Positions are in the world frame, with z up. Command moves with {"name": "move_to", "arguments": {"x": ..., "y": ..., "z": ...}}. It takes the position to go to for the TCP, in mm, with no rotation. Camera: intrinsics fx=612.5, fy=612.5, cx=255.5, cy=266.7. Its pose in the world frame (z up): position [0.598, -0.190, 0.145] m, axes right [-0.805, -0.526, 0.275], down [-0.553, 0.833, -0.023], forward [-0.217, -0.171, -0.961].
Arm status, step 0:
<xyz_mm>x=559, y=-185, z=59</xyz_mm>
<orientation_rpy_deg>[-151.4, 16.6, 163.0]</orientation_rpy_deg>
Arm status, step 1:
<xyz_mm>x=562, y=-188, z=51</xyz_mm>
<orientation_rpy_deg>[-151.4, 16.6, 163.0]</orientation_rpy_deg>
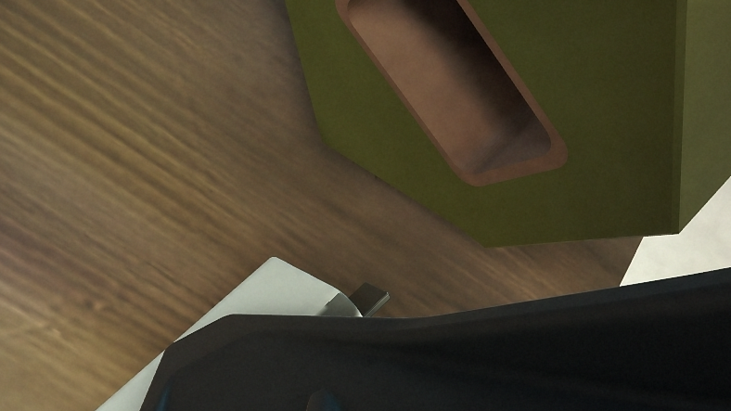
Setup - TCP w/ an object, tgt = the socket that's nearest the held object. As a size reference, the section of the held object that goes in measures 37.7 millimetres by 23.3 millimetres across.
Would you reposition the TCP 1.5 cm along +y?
{"name": "move_to", "arguments": {"x": 562, "y": -173, "z": 51}}
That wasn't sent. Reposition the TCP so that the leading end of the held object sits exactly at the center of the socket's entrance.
{"name": "move_to", "arguments": {"x": 577, "y": -227, "z": 52}}
